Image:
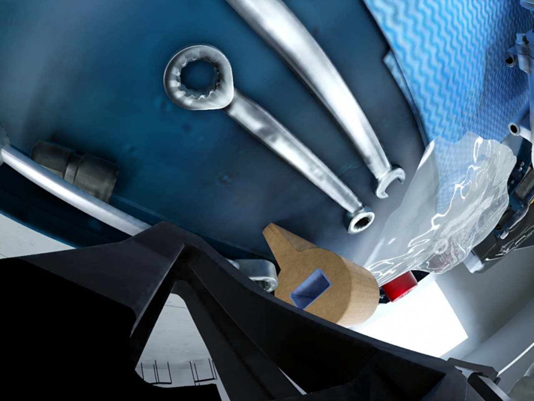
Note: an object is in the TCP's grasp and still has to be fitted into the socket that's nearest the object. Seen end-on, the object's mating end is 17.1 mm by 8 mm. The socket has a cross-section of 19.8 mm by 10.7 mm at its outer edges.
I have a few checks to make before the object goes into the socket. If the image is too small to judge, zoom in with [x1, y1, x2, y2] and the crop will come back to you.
[230, 240, 350, 360]
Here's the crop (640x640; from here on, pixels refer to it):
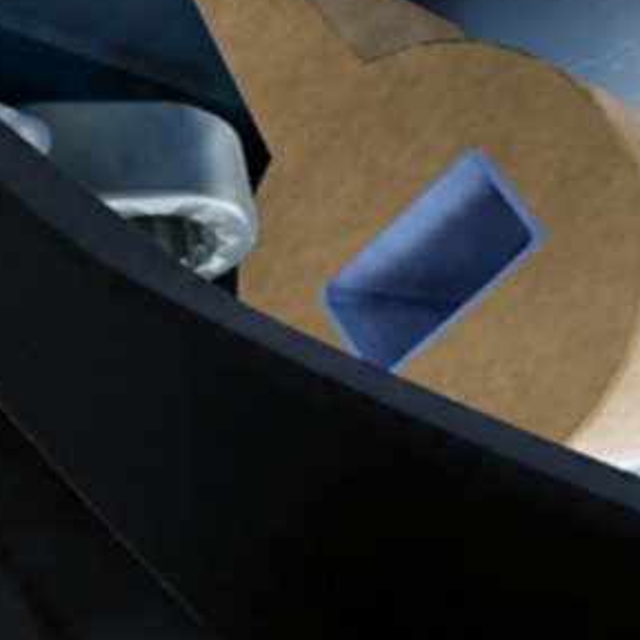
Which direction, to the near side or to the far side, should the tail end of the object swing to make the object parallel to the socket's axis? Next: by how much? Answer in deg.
8° to the near side
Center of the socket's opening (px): (423, 267)
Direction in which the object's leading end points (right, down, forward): [0.72, 0.44, 0.54]
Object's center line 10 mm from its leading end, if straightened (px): (128, 212)
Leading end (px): (216, 230)
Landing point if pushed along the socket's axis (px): (380, 261)
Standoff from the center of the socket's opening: 24.1 mm
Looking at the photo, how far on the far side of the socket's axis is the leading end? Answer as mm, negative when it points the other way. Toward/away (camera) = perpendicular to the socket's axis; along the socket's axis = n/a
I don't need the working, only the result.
4.6
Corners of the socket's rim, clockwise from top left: (320, 291), (469, 151), (536, 238), (376, 380)
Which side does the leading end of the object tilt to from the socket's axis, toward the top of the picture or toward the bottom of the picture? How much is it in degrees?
4° down
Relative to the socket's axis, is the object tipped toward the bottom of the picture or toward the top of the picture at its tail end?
Up
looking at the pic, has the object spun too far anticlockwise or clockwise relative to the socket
clockwise
